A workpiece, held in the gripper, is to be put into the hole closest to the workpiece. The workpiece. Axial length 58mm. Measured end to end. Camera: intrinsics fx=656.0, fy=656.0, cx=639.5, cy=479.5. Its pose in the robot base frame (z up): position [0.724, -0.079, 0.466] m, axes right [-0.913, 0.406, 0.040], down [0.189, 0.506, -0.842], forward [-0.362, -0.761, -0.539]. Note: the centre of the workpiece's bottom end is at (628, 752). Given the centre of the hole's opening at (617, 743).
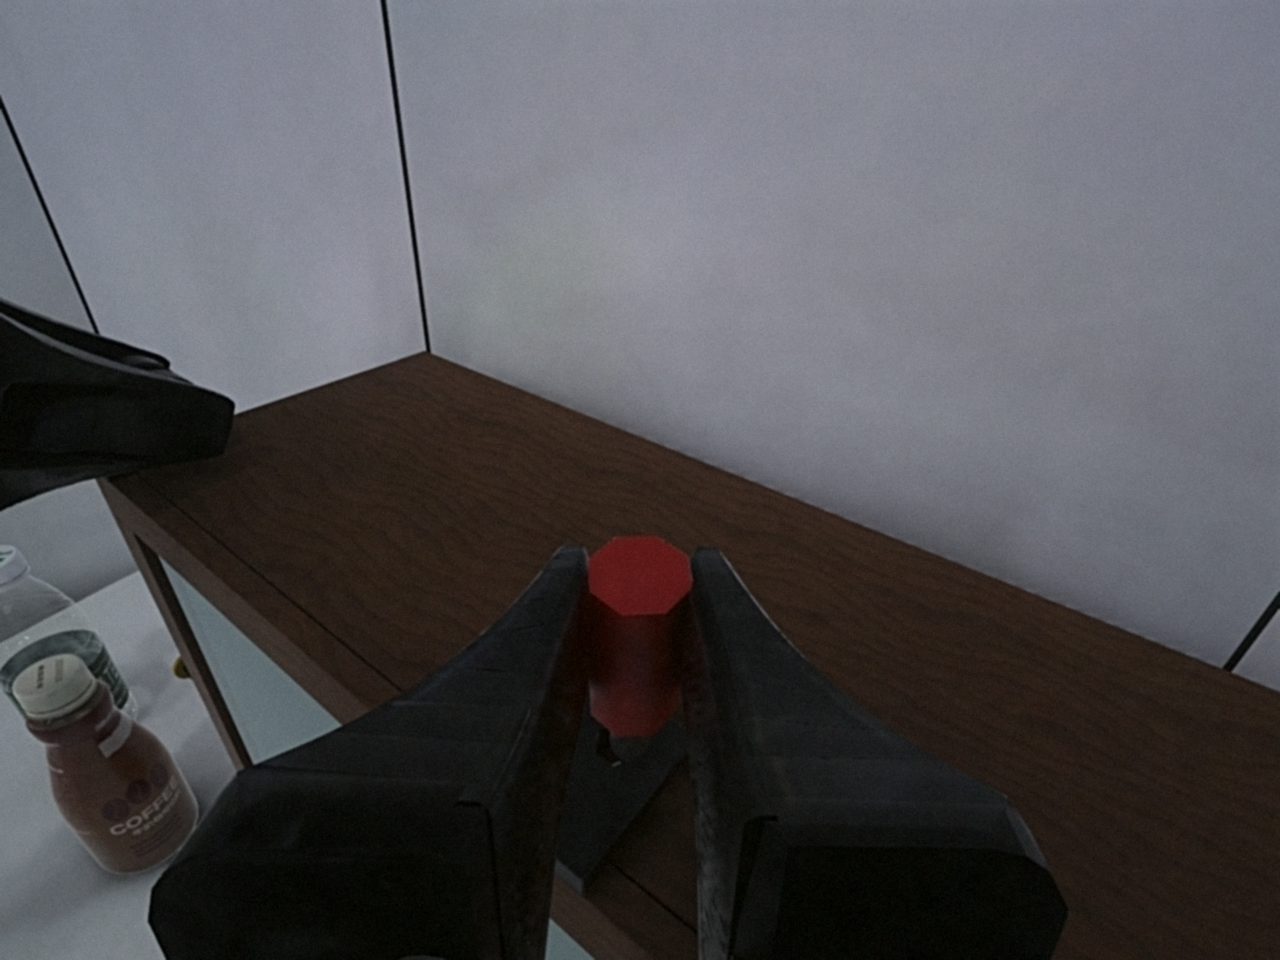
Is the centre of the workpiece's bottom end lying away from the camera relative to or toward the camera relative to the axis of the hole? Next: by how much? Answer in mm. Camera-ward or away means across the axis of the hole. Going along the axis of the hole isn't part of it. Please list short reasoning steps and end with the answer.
Bottom at (628, 752), hole at (617, 743)
Gap along the axis ≈ 3.7 mm
Pushed straight in, it lands at (628, 763)
Its miss has a component of 19.1 px toward the camera
Scale that way ≈ 4.07 px/mm
Offset = 19.1 / 4.07 = 4.7 mm
=> toward, 4.7 mm

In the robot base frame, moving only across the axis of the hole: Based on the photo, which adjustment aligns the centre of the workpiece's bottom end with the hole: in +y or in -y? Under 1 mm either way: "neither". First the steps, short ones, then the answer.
Move right ≈ -2.6 mm, along [-0.91, 0.42, 0.00]
Move away from the camera ≈ 4.7 mm, along [-0.42, -0.91, 0.00]
y: -2.6 × 0.42 + 4.7 × -0.91 = -5.4 mm
=> -y

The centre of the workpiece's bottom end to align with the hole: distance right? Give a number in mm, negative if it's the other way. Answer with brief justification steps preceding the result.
Bottom at (628, 752), hole at (617, 743)
Gap along the axis ≈ 3.7 mm
Pushed straight in, it lands at (628, 763)
Its miss has a component of 11.8 px right
Scale that way ≈ 4.57 px/mm
Offset = 11.8 / 4.57 = 2.6 mm
=> -2.6

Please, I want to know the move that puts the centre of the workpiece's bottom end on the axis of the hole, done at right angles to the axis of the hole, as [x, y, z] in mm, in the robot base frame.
[0.4, -5.3, 0.0]

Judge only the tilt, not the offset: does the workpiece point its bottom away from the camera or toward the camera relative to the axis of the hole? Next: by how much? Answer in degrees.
away, 8°

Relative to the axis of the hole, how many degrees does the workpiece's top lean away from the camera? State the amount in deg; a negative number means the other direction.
-8

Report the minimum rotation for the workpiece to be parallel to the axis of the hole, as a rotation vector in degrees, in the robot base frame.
[8, -3, 0]
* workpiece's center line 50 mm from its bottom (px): (637, 604)
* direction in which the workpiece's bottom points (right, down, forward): [-0.04, 0.75, 0.66]
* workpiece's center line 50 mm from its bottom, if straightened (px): (637, 572)
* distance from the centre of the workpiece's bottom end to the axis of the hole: 5.4 mm
